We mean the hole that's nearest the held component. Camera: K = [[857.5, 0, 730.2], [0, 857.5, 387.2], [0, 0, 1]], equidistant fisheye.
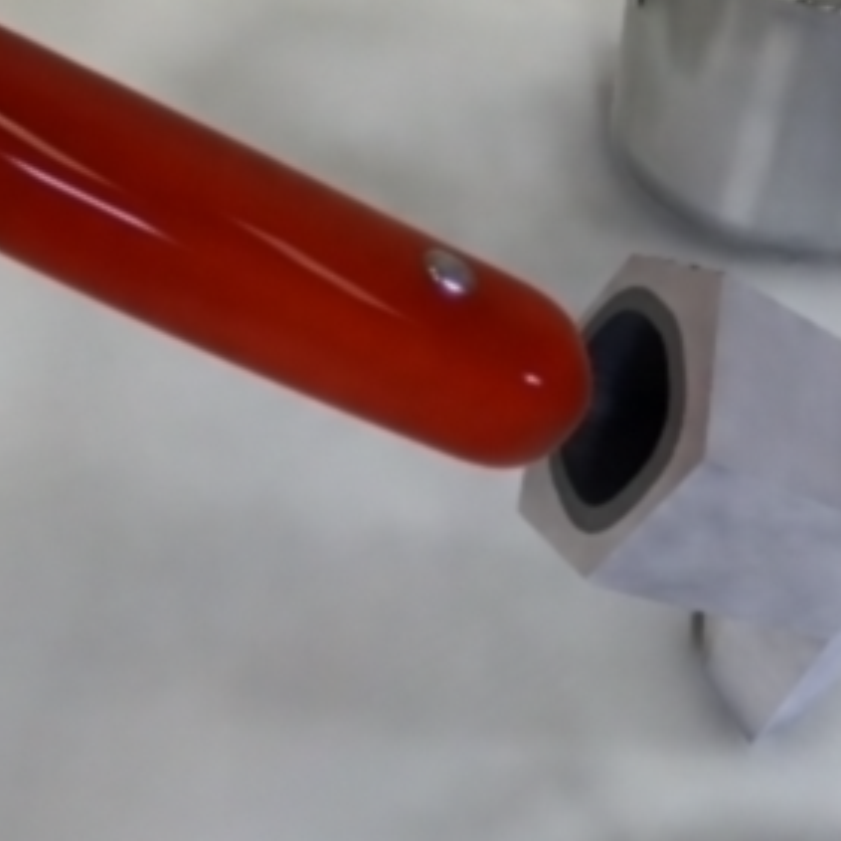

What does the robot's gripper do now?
Shift the held component 1.1 mm toward the top of the picture and 3.6 mm further from the camera. Then slide it straight in.

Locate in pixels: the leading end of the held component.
(576, 403)

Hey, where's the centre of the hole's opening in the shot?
(609, 403)

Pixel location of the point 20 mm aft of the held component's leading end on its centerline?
(373, 316)

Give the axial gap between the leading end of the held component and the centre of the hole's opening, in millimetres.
5.2

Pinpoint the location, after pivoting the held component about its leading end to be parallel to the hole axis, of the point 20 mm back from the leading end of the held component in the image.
(373, 319)

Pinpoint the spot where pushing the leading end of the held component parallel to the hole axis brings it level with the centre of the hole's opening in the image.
(623, 422)
